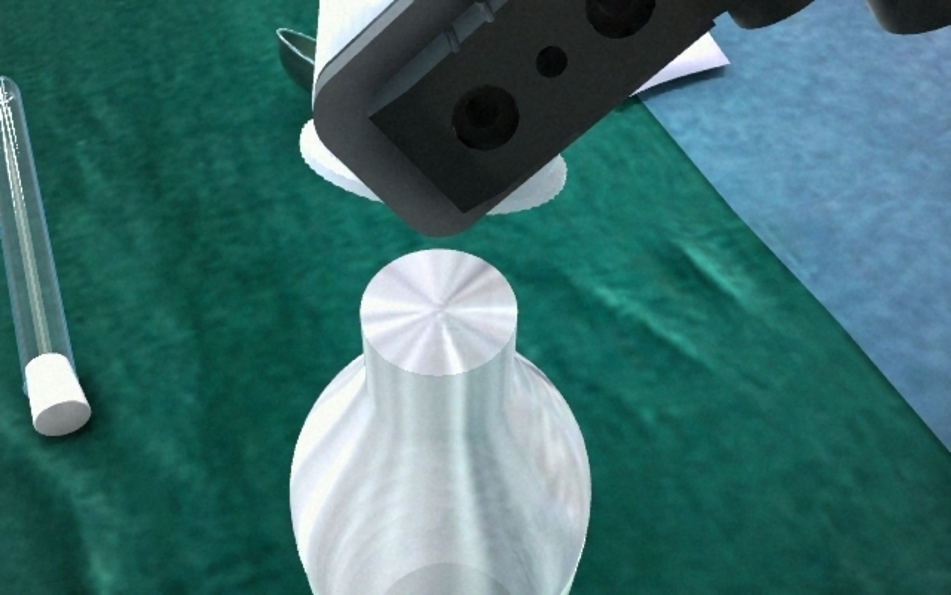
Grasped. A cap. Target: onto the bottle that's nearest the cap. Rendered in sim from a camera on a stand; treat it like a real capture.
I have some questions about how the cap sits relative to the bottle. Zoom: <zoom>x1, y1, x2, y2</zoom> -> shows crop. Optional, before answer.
<zoom>130, 0, 710, 580</zoom>
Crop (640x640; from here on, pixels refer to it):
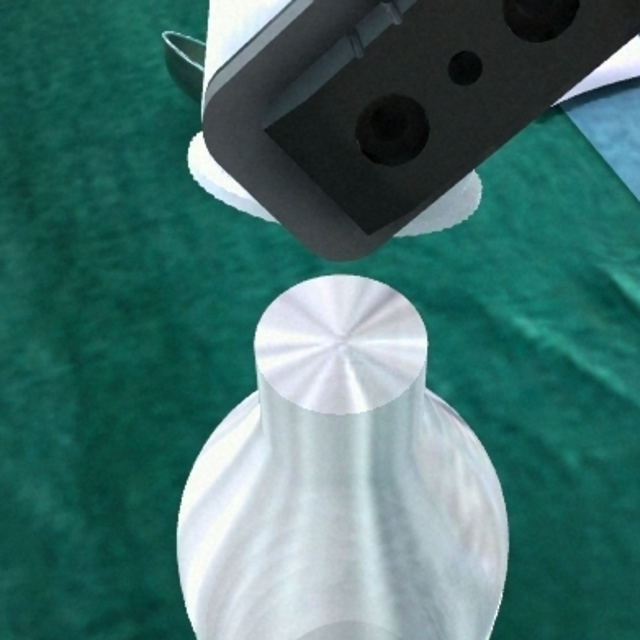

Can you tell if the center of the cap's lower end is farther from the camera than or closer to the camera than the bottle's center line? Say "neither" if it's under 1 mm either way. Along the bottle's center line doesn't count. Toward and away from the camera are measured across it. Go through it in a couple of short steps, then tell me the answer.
Lower end at (336, 174), bottle at (341, 340)
Gap along the axis ≈ 36.8 mm
Pushed straight on, it lands at (342, 354)
Its miss has a component of 14.4 px closer to the camera
Scale that way ≈ 5.42 px/mm
Offset = 14.4 / 5.42 = 2.7 mm
Final answer: closer

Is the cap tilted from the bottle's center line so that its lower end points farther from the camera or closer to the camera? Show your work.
If it were straight, the cap would be seen about 46° from end-on
It's seen about 69° from end-on
Its top leans 69 - 46 = 23° farther from the camera, so its lower end points closer to the camera
Final answer: closer

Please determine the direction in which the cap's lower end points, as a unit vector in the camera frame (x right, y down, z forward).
[-0.15, 0.86, 0.49]

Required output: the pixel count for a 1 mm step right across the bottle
6.7

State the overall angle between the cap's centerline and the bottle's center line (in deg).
24
